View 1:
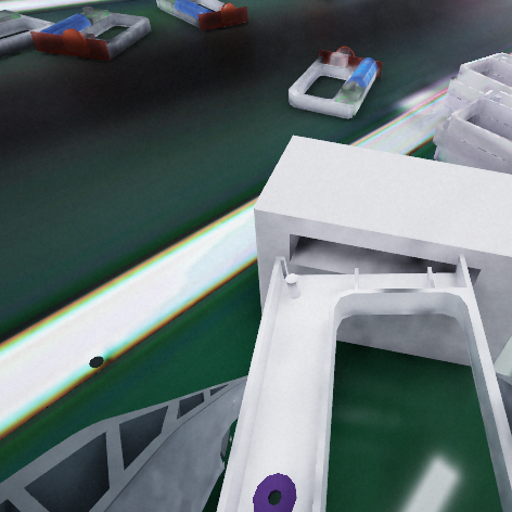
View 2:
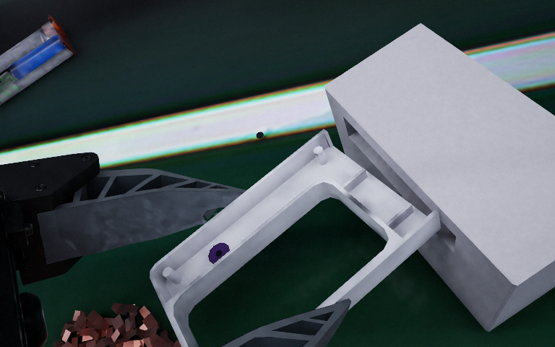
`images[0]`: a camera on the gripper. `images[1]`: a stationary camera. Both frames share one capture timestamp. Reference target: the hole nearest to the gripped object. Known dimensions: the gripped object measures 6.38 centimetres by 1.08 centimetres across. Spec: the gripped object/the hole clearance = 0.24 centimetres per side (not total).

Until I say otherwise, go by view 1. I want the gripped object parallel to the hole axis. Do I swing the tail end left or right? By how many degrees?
8° left

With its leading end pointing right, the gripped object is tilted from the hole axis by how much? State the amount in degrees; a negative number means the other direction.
-8

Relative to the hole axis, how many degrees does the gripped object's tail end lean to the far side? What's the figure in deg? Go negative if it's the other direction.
-1

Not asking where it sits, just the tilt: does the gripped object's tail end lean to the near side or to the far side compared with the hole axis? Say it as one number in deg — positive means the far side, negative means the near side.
-1

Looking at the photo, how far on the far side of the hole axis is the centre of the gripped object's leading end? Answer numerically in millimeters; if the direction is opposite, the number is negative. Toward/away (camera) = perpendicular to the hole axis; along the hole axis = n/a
-4

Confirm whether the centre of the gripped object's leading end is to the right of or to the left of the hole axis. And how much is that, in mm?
4 mm left

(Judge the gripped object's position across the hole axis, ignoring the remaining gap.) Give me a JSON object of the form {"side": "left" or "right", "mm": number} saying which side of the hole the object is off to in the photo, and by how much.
{"side": "left", "mm": 4}

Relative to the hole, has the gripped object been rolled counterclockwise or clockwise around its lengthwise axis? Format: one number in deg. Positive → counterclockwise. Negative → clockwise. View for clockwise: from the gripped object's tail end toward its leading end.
8

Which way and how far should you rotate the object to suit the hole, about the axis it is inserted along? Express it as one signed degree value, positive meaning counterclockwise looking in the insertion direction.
-8°
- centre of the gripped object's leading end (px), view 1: (369, 266)
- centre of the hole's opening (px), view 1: (381, 266)
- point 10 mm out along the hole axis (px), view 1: (378, 287)
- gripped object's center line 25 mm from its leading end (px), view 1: (370, 326)
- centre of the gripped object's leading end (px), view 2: (375, 173)
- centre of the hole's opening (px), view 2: (393, 178)
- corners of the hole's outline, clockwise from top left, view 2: (343, 116), (456, 236), (453, 252), (348, 136)
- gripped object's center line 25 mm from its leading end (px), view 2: (328, 213)
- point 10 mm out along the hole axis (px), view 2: (373, 192)
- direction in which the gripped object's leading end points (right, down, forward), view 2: [0.77, -0.62, 0.13]
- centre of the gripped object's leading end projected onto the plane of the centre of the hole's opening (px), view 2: (386, 166)
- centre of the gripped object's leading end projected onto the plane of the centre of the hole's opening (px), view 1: (371, 256)
